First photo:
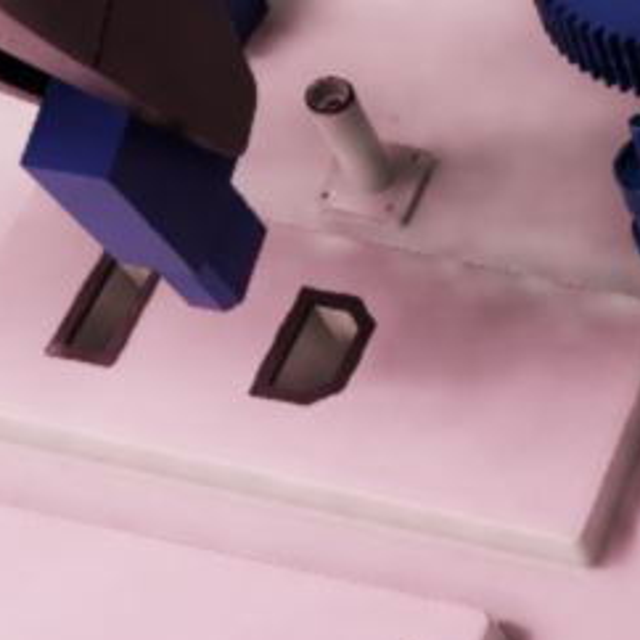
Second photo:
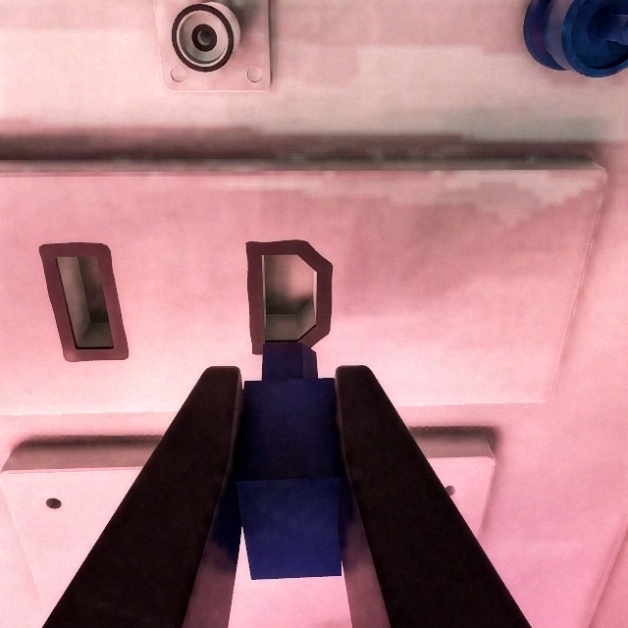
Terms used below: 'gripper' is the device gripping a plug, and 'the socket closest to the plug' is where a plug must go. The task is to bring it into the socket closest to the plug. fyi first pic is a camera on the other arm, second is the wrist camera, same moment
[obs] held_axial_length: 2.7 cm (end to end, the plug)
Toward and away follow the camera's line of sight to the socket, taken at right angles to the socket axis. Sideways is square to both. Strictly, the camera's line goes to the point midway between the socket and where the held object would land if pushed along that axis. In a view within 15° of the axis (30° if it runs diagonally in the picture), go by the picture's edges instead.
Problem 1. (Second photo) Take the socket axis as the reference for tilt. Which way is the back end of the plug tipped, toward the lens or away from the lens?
Away from the lens
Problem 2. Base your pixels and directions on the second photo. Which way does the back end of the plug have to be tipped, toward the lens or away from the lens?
Toward the lens
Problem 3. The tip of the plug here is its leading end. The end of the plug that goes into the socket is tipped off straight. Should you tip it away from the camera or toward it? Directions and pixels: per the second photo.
away
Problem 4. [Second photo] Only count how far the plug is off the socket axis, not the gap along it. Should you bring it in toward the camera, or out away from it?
In toward the camera
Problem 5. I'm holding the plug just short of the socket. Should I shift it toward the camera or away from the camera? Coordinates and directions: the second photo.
I should shift it toward the camera.
